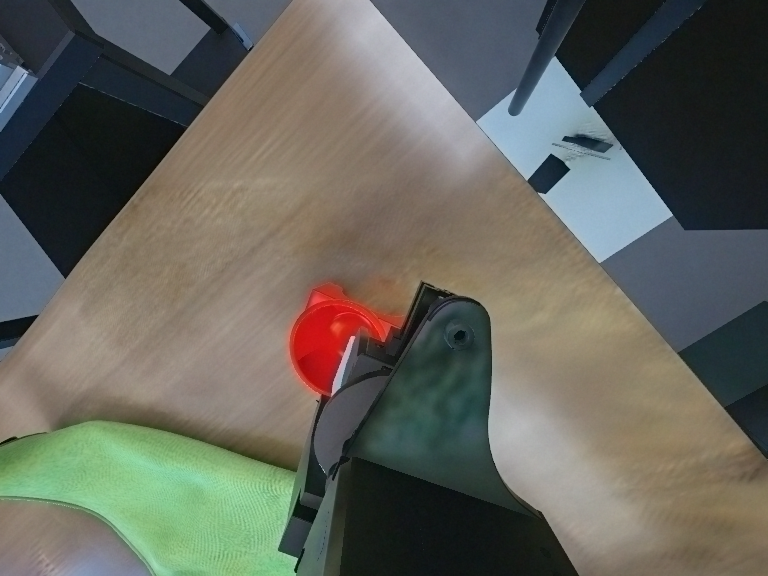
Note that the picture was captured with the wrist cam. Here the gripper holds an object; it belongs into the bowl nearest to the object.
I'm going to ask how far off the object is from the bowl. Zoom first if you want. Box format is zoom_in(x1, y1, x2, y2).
zoom_in(260, 210, 540, 490)
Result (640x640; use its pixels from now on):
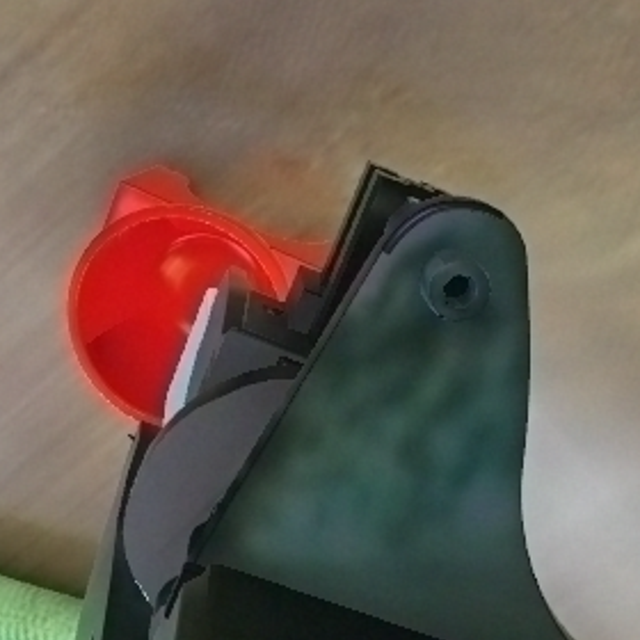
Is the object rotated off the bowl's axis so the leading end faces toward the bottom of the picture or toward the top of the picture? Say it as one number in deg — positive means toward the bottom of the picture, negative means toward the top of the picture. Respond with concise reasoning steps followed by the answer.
Leading end at (247, 361)
10 mm back along its center line: (250, 385)
If it were straight, that would be at (234, 382)
The difference has a component of 2.3 px toward the bottom of the picture
At about 5.5 px/mm, that's 2.3 / 5.5 = 0.4 mm
Its rear end leans asin(0.4 / 10) = 2° that way, so its leading end points toward the top of the picture
=> -2
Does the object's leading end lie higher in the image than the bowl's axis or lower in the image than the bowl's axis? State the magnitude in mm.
Lower, 3.5 mm
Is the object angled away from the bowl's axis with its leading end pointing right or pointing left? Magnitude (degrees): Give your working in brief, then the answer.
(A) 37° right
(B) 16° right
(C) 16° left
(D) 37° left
Leading end at (247, 361)
10 mm back along its center line: (250, 385)
If it were straight, that would be at (234, 382)
The difference has a component of 15.3 px right
At about 5.66 px/mm, that's 15.3 / 5.66 = 2.7 mm
Its rear end leans asin(2.7 / 10) = 16° that way, so its leading end points left
=> C
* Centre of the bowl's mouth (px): (177, 322)
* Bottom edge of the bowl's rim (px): (179, 423)
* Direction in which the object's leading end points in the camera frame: [-0.09, -0.19, 0.98]
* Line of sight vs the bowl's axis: 26°
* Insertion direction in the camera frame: [0.18, -0.15, 0.97]
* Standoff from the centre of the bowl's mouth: 8.3 mm
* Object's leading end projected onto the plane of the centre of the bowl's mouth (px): (257, 345)
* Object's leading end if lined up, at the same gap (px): (163, 337)
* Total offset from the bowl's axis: 16.6 mm
